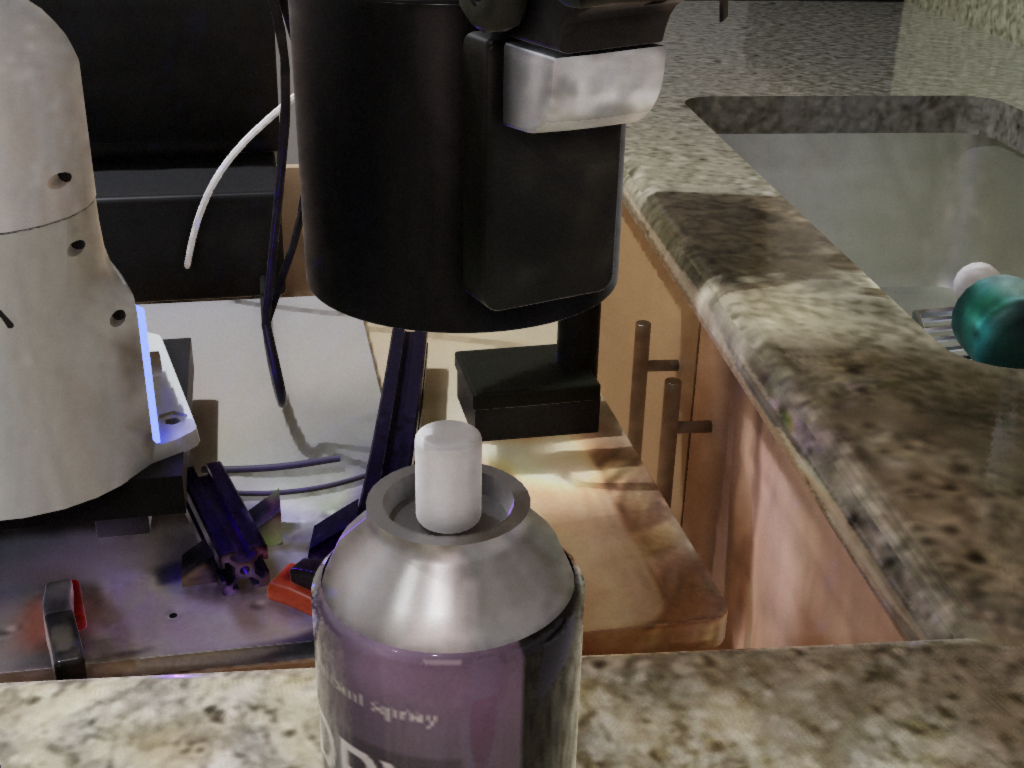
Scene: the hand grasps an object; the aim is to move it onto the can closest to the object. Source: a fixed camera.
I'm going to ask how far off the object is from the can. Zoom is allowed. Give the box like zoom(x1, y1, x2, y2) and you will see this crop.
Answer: zoom(200, 0, 750, 550)
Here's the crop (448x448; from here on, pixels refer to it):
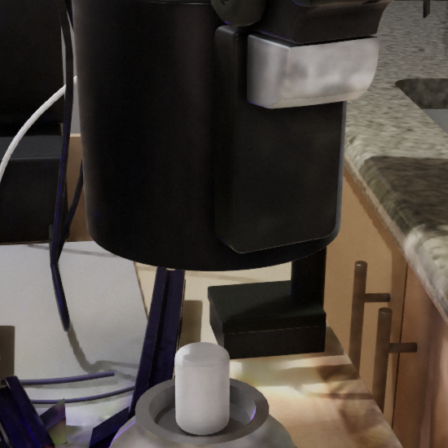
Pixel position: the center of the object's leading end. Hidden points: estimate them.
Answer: (214, 221)
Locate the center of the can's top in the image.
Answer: (202, 352)
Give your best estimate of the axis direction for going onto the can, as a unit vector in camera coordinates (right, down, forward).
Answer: [-0.02, 0.90, 0.43]
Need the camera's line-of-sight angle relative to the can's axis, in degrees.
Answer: 62
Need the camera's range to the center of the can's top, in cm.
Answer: 21.5 cm
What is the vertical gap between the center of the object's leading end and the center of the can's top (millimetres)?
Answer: 30.4
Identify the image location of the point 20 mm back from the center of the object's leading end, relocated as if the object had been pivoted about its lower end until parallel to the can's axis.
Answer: (214, 125)
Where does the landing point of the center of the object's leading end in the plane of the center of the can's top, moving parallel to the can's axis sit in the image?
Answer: (213, 353)
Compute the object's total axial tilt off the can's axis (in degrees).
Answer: 1
